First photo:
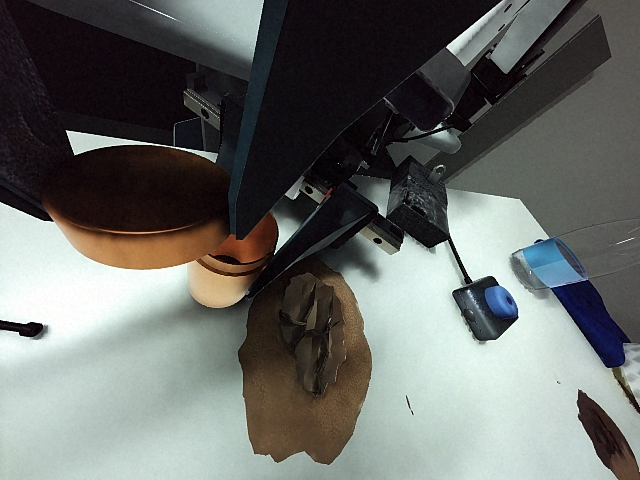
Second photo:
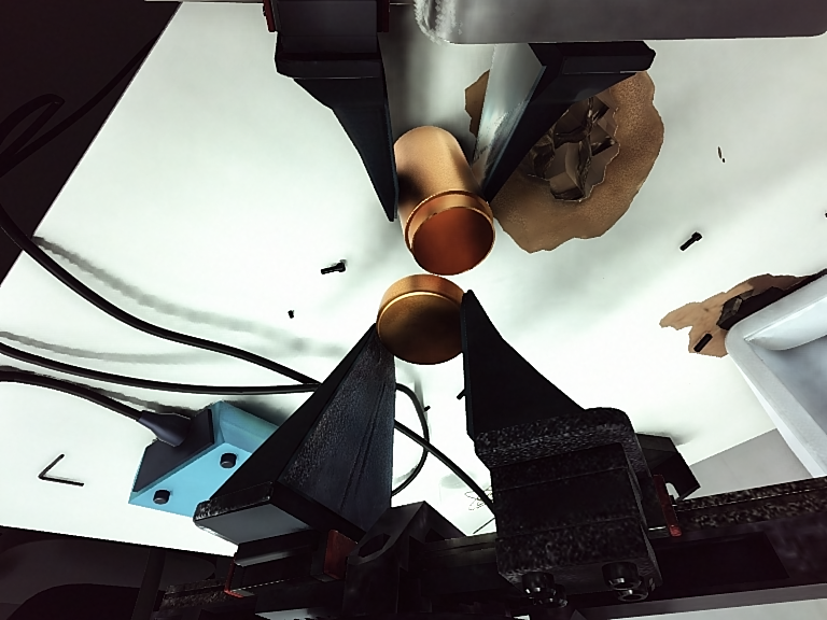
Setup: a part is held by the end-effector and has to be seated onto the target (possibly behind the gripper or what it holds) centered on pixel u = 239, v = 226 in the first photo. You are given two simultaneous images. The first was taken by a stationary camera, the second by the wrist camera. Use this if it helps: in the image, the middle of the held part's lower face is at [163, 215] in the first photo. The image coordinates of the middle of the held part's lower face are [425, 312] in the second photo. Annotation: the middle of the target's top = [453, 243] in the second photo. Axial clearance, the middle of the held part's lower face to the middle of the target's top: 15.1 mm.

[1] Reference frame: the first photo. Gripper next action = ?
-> Tilt the part's back end 7 degrees to the right and 14 degrees nearer to the camera, pivoting on its leading end. Shift the part 20.2 mm to the right and 9.0 mm further from the camera. Then push it straight on.
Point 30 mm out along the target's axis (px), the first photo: [259, 168]
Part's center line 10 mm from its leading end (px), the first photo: [155, 181]
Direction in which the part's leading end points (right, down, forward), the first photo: [-0.31, 0.67, 0.67]
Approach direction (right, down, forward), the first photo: [-0.46, 0.46, 0.76]
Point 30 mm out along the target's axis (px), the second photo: [474, 301]
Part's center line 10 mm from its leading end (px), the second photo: [423, 330]
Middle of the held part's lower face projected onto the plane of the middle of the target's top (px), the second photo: [418, 285]
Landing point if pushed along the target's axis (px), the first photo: [168, 242]
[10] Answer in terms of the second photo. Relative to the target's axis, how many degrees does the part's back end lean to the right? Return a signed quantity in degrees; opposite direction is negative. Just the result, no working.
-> -11
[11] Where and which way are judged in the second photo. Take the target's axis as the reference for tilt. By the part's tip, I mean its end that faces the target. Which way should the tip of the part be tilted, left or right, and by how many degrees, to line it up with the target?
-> Left, 11 degrees
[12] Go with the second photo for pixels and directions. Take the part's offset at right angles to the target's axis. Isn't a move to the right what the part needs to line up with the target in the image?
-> Yes
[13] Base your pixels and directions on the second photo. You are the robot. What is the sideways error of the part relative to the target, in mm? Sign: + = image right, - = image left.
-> -16.6 mm
